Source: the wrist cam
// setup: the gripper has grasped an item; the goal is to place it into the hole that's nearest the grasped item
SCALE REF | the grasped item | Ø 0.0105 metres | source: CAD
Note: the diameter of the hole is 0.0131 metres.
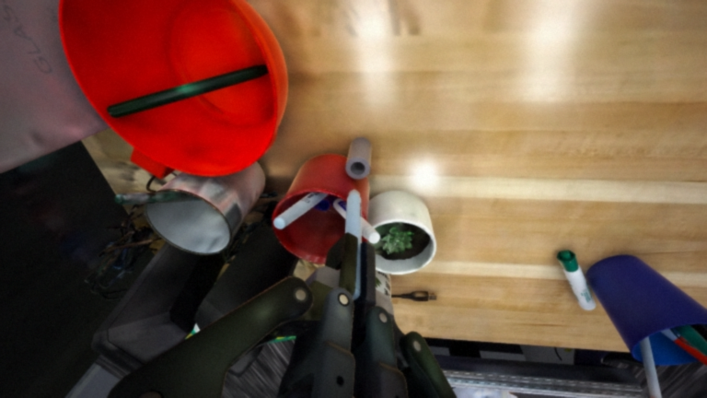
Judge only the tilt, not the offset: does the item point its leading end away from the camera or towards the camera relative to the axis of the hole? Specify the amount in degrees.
3° away
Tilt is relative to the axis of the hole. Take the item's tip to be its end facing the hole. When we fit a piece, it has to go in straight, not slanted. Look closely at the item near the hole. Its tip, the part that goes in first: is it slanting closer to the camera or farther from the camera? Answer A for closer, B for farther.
B
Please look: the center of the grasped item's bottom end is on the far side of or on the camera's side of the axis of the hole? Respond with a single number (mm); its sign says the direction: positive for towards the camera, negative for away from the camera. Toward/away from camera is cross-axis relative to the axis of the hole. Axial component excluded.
0
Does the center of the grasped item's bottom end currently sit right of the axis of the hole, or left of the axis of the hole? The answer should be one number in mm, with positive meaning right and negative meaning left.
0
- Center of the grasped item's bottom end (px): (354, 189)
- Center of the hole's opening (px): (357, 168)
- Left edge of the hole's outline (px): (350, 167)
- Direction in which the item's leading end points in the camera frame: [0.01, -0.53, 0.85]
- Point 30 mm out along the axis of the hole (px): (355, 186)
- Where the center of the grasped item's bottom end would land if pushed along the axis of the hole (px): (357, 168)
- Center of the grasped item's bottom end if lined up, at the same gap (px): (354, 189)
